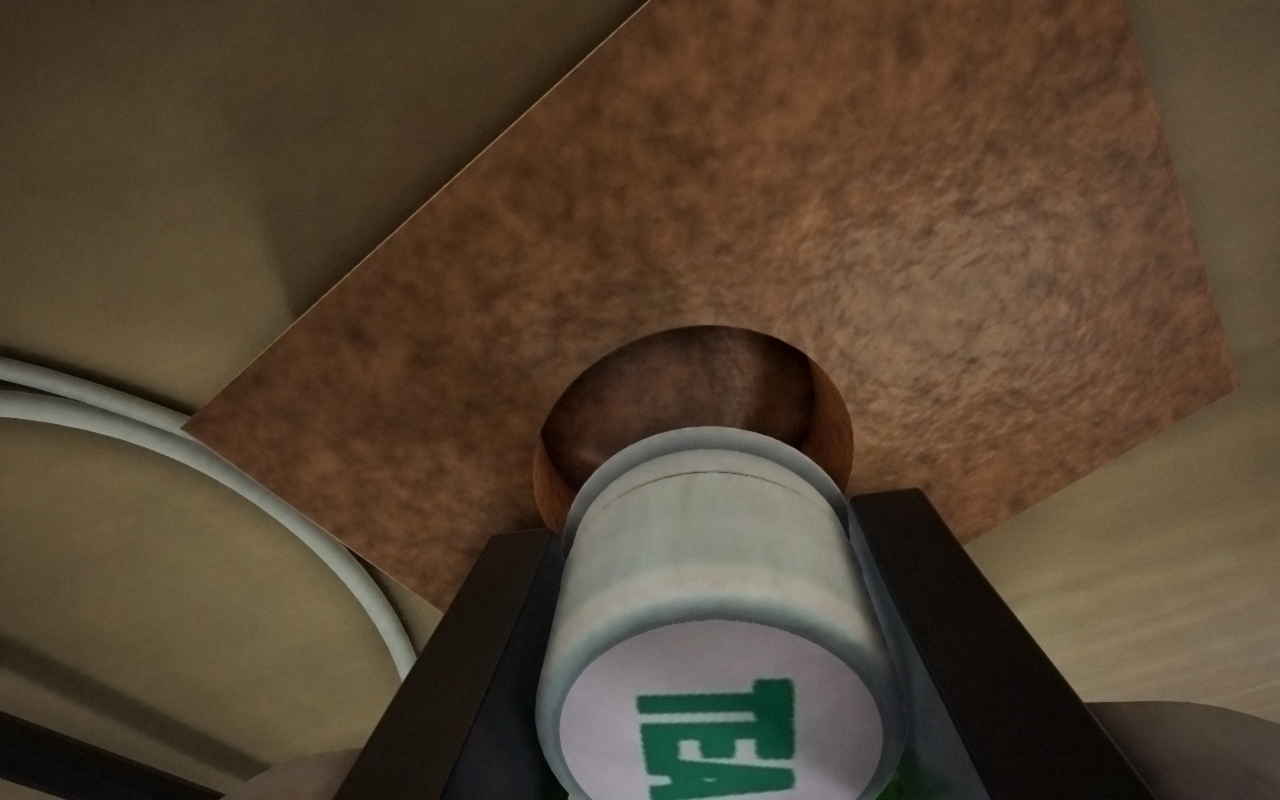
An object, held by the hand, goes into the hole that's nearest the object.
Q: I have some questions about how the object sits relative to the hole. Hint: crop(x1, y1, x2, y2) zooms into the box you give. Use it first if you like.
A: crop(280, 10, 1070, 800)
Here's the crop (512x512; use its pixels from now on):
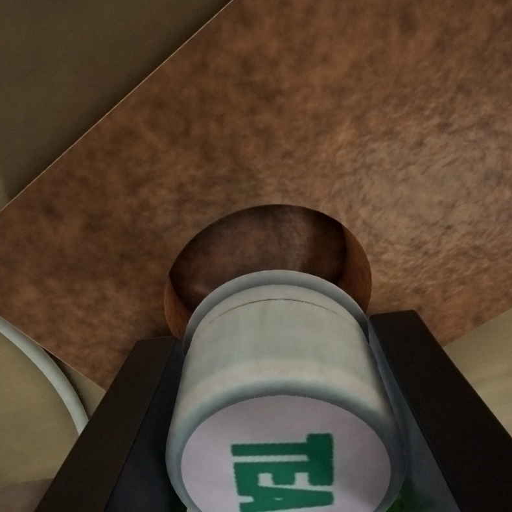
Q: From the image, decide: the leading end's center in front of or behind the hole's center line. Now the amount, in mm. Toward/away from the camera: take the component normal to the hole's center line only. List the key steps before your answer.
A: Leading end at (277,354), hole at (269,302)
Gap along the axis ≈ 7.5 mm
Pushed straight in, it lands at (269,326)
Its miss has a component of 24.1 px away from the viewer
Scale that way ≈ 4.26 px/mm
Offset = 24.1 / 4.26 = 5.7 mm
So: 5.7 mm behind
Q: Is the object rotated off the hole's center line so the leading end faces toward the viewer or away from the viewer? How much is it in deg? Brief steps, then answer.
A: Leading end at (277,354)
20 mm back along its center line: (282,450)
If it were straight, that would be at (305,459)
The difference has a component of 11.8 px toward the viewer
At about 4.85 px/mm, that's 11.8 / 4.85 = 2.4 mm
Its rear end leans asin(2.4 / 20) = 7° that way, so its leading end points away from the viewer
So: 7° away
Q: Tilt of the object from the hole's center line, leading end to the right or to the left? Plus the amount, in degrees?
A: 7° right
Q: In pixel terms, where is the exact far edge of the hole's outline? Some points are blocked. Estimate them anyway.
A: (289,374)
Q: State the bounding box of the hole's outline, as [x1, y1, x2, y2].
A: [163, 204, 371, 378]
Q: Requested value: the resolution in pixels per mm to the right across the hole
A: 5.5
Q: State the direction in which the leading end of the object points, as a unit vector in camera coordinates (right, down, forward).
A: [0.06, -0.40, 0.92]
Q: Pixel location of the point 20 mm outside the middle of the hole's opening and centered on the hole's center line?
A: (293,384)
